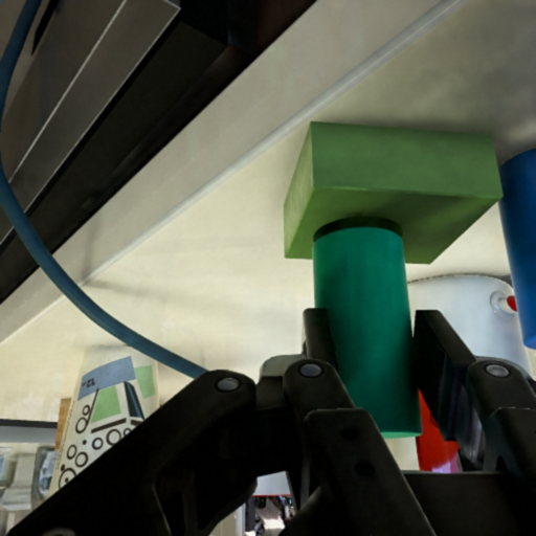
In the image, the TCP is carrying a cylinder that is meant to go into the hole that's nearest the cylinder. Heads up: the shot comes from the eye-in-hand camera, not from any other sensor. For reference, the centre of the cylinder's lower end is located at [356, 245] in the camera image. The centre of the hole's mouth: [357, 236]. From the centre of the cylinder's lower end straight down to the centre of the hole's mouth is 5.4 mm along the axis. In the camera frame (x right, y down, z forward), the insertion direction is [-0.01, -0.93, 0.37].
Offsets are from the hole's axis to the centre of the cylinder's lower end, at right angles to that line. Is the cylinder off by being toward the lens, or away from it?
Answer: Toward the lens, 5.1 mm.

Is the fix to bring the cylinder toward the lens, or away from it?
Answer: Away from the lens, 5.1 mm.

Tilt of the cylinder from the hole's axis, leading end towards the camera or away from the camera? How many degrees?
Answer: Towards, 1°
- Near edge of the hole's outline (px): [356, 216]
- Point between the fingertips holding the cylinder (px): [365, 339]
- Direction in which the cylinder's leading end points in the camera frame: [-0.01, -0.93, 0.36]
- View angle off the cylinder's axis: 67°
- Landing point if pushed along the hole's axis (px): [355, 230]
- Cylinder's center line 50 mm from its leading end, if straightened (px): [368, 398]
